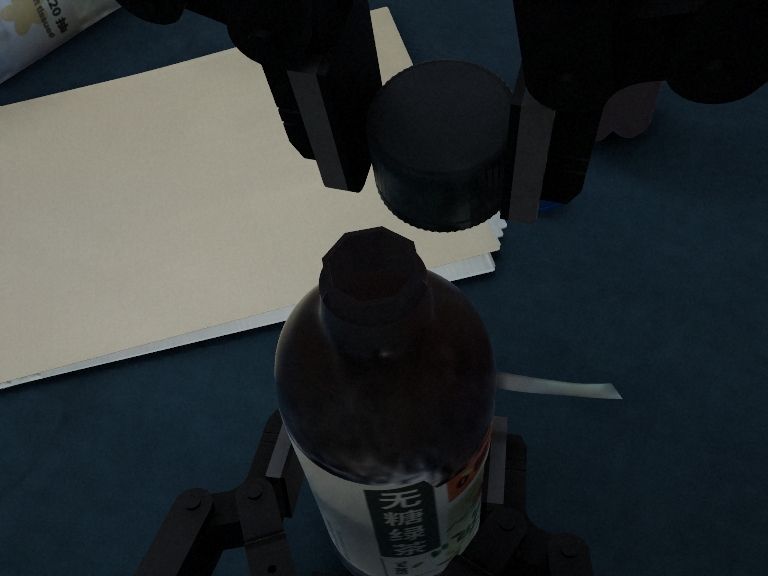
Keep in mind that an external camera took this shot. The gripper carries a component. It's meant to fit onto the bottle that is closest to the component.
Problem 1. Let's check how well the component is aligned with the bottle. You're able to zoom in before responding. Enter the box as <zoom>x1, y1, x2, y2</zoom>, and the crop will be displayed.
<zoom>220, 0, 620, 400</zoom>
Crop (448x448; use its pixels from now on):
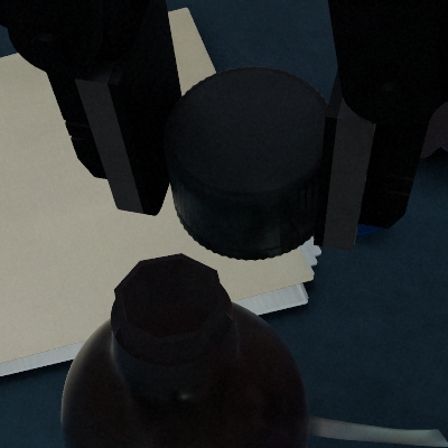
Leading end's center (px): [252, 192]
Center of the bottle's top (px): [170, 296]
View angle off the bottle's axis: 37°
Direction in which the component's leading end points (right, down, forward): [0.11, 0.44, 0.89]
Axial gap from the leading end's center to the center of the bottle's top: 2.80 cm
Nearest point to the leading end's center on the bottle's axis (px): [158, 206]
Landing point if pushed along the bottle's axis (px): [252, 283]
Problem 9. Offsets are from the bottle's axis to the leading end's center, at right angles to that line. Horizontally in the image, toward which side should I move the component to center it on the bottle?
The left.
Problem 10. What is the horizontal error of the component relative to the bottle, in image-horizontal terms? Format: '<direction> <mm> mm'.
right 17.7 mm
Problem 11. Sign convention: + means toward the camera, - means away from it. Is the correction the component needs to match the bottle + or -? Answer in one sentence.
The correction is +.
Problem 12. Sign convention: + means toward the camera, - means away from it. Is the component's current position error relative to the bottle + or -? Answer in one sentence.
The error is -.
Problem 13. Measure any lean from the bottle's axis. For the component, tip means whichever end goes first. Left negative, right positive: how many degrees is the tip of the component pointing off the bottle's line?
3°
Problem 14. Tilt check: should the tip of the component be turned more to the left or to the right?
left
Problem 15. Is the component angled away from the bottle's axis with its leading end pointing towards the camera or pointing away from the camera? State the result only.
Away
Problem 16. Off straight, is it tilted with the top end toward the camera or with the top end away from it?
Top toward
